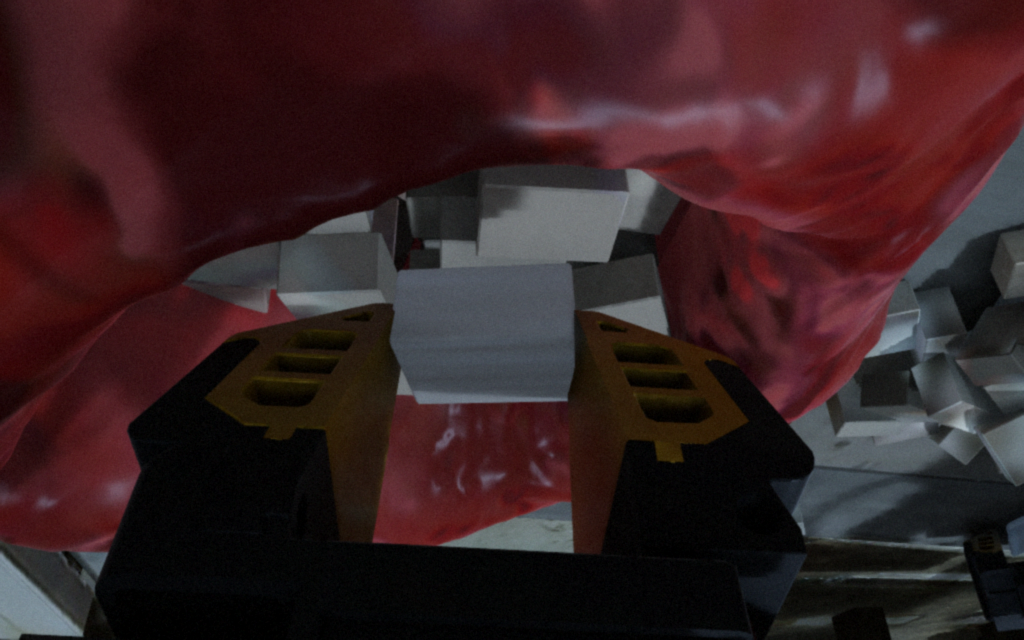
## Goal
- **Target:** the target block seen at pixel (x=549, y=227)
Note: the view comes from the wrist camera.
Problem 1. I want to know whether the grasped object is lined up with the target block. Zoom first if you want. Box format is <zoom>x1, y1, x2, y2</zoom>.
<zoom>250, 0, 740, 490</zoom>
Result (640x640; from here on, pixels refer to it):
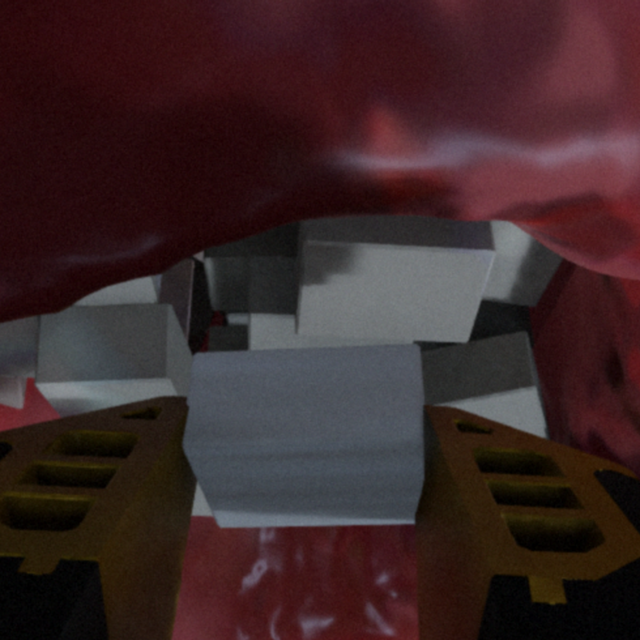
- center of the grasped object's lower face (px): (316, 395)
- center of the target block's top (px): (391, 296)
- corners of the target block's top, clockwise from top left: (303, 241), (498, 252), (468, 345), (293, 337)
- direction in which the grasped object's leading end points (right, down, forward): [0.04, -0.84, 0.55]
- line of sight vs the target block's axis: 48.9 deg
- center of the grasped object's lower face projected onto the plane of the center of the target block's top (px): (315, 253)
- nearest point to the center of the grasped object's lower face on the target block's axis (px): (399, 435)
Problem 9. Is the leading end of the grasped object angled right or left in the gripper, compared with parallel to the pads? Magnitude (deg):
0.0 deg
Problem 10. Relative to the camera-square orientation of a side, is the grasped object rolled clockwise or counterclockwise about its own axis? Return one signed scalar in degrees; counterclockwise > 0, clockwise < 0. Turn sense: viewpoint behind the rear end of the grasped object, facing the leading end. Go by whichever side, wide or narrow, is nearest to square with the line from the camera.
9.6
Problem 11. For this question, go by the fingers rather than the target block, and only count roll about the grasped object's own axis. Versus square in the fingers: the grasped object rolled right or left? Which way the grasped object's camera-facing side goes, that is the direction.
left
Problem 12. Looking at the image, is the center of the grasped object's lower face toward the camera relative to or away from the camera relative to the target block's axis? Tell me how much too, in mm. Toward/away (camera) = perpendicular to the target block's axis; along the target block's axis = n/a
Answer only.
toward, 12.8 mm
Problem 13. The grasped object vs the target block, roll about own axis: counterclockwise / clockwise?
counterclockwise
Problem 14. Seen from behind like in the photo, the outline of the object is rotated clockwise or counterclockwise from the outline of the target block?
counterclockwise
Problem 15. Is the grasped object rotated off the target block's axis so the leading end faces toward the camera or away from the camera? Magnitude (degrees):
toward, 1.4 deg
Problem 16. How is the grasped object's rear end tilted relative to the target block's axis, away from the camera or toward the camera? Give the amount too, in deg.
away, 1.4 deg
